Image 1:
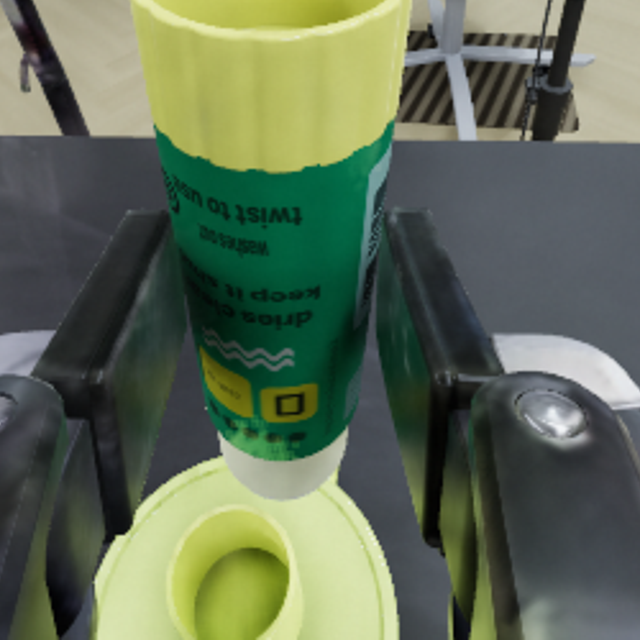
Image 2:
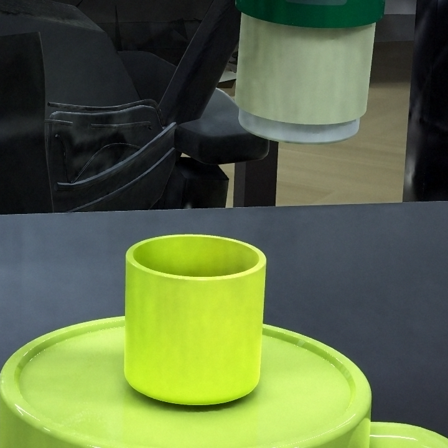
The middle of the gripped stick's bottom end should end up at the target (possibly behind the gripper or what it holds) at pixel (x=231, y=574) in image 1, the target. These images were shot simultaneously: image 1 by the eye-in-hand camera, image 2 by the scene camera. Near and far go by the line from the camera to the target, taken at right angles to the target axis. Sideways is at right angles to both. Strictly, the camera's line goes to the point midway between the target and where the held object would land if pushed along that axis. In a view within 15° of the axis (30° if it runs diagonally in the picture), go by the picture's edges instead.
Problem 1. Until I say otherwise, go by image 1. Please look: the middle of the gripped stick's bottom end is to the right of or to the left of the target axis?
right
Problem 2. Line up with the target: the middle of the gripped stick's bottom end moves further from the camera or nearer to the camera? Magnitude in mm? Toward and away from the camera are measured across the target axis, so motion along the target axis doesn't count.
nearer, 9.5 mm
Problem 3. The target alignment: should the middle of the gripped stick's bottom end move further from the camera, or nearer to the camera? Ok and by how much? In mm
nearer, 9.5 mm
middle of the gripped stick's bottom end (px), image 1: [283, 441]
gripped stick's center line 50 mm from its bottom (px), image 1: [280, 304]
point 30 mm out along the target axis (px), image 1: [209, 529]
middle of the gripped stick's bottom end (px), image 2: [298, 126]
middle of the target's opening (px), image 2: [195, 256]
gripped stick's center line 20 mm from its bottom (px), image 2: [306, 33]
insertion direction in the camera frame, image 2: [-0.01, 0.95, 0.30]
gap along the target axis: 32.2 mm
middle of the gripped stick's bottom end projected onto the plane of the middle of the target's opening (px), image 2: [290, 273]
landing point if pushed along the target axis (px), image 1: [295, 498]
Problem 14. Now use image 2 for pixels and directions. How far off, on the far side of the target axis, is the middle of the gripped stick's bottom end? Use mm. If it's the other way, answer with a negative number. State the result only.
-8.4
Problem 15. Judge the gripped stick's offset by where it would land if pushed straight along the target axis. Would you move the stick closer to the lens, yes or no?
No
